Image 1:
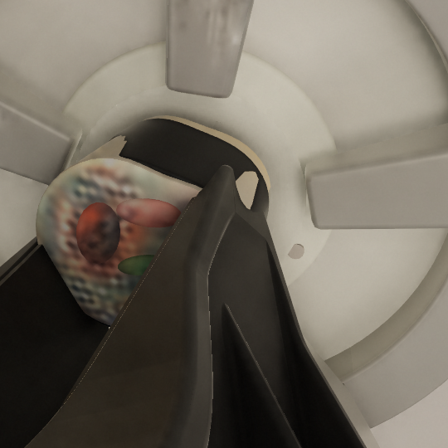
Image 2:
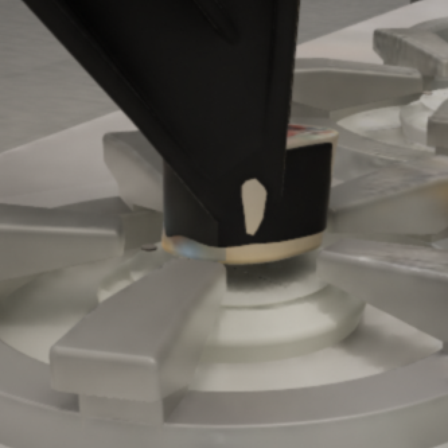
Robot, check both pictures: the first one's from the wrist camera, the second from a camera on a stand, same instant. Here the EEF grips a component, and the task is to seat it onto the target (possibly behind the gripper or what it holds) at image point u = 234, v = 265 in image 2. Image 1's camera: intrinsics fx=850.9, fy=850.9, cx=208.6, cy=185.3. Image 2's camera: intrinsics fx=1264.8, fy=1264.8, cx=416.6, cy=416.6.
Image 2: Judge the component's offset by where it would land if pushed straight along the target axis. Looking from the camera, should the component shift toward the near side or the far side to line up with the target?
Far side
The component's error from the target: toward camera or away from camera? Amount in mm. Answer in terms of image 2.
Toward camera, 1.1 mm.
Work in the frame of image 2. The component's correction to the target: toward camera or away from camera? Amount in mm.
Away from camera, 1.1 mm.
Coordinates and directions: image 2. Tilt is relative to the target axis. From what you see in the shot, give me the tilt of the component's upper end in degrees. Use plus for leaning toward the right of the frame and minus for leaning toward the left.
-3°
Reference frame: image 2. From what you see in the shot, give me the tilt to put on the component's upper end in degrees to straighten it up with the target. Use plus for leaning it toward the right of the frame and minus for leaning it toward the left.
3°
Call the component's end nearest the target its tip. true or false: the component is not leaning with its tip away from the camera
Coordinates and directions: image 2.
true
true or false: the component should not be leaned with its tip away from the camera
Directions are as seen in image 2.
false
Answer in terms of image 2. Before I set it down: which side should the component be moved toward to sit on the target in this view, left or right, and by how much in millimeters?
Left, 1.8 millimeters
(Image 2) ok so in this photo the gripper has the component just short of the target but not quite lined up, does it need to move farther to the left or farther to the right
farther to the left
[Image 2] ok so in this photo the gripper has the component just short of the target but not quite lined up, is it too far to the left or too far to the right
too far to the right
